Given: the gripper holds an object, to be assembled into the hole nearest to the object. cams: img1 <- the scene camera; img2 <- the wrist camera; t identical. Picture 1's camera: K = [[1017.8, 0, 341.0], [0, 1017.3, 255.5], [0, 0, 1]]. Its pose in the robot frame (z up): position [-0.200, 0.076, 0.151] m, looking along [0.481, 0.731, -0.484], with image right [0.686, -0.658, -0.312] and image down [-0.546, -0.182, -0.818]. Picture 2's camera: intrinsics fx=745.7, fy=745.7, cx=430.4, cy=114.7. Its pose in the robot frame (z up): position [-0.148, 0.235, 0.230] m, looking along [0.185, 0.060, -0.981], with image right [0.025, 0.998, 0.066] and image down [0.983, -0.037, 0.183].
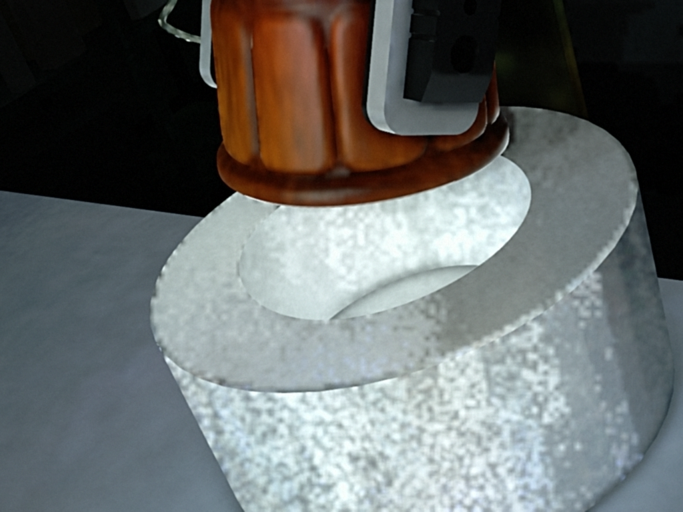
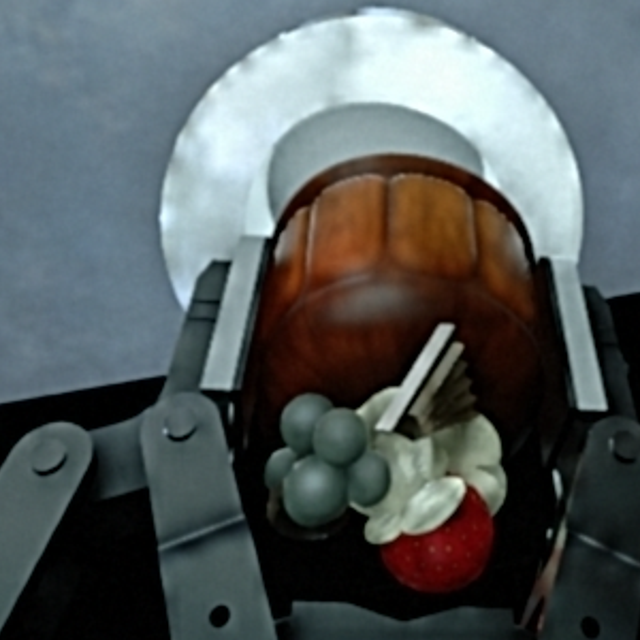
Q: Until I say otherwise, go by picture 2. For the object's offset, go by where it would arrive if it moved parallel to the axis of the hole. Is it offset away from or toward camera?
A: Away
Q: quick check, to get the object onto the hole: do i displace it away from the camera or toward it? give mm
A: toward the camera, 5.9 mm
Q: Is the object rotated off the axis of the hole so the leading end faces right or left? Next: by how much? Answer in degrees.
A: 3° right
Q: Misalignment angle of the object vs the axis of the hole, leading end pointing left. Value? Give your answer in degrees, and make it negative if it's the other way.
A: -3
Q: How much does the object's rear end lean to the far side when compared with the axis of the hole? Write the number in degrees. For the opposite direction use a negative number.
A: 12
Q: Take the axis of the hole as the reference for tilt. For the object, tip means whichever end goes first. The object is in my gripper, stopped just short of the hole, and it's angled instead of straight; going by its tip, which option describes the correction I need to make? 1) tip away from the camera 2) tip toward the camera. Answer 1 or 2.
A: 1
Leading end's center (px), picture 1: (363, 153)
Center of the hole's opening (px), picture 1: (381, 223)
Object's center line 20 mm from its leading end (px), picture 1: (351, 63)
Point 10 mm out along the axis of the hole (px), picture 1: (367, 184)
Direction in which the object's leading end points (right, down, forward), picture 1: [0.12, 0.90, 0.42]
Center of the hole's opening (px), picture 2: (375, 228)
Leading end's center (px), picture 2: (401, 269)
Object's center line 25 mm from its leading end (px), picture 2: (398, 338)
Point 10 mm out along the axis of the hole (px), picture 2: (375, 241)
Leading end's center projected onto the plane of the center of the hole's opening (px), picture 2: (399, 249)
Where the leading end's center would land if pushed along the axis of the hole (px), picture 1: (380, 205)
